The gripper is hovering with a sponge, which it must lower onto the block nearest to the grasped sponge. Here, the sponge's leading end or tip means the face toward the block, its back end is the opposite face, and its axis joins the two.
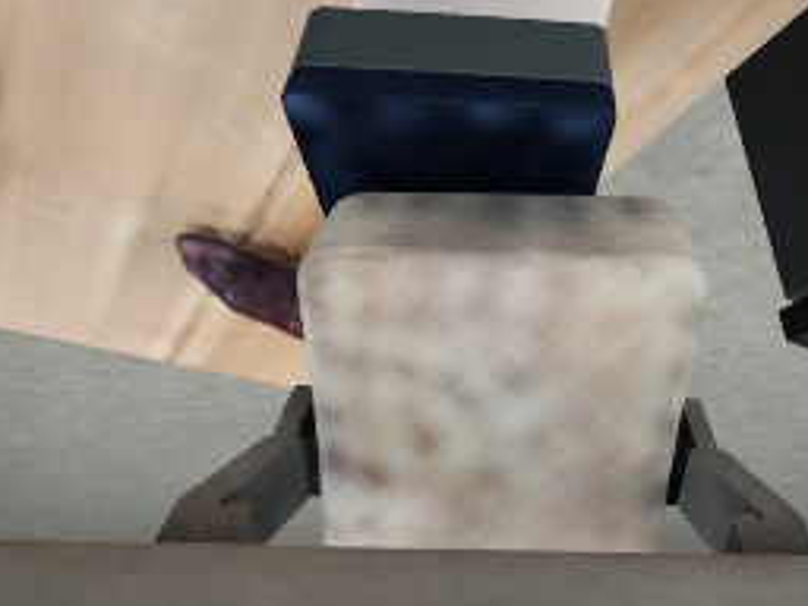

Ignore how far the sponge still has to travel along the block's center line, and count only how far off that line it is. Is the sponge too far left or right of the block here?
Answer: right
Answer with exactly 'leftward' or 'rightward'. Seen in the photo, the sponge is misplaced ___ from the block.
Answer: rightward
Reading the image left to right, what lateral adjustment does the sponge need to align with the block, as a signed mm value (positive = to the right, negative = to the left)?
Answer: -10.3 mm
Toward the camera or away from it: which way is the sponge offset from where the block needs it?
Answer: Away
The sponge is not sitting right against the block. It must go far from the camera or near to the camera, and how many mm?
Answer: Near to the camera, by 9.8 mm.
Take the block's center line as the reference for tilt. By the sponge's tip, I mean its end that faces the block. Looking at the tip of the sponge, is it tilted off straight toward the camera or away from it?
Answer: Away
